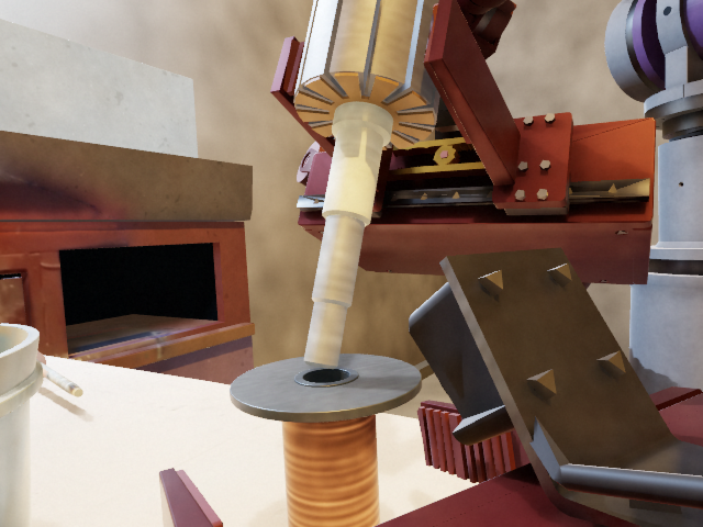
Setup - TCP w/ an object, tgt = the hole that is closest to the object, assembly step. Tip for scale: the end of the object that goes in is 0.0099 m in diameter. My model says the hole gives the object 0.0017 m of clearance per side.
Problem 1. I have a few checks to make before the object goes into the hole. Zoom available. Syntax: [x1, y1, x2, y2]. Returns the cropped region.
[240, 260, 390, 410]
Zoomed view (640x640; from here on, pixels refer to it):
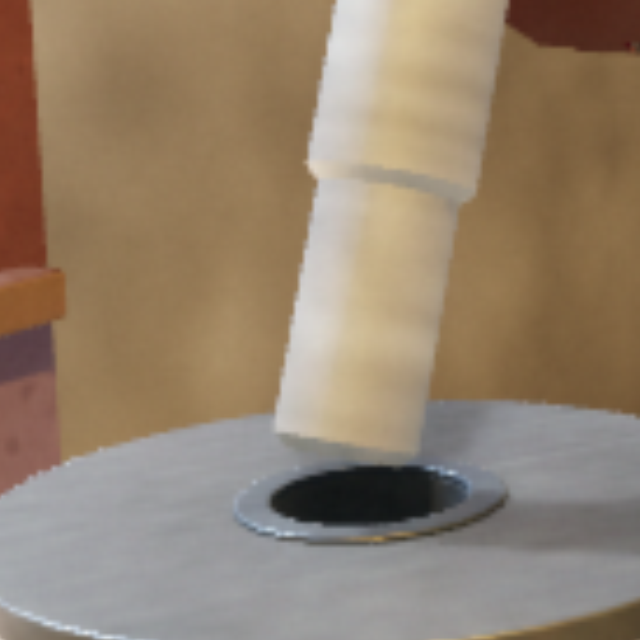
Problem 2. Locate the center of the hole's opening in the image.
(370, 494)
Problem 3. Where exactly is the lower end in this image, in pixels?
(343, 457)
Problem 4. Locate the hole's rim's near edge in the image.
(372, 524)
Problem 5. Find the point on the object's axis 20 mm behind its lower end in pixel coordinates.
(394, 164)
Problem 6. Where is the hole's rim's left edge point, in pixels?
(269, 500)
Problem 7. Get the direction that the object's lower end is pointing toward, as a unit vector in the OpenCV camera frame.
[-0.16, 0.97, -0.20]
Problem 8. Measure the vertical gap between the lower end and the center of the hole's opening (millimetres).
3
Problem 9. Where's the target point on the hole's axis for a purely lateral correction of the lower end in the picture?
(367, 445)
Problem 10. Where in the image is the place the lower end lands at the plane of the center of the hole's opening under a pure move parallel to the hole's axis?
(345, 506)
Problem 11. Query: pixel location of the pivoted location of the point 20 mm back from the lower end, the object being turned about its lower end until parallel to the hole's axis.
(328, 161)
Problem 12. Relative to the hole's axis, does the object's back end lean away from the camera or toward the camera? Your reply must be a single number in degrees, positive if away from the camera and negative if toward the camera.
14
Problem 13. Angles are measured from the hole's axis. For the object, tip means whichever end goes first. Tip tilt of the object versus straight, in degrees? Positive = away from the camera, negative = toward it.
-14°
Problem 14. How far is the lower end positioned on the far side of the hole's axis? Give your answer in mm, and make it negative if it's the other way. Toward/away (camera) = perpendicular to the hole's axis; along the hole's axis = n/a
-3
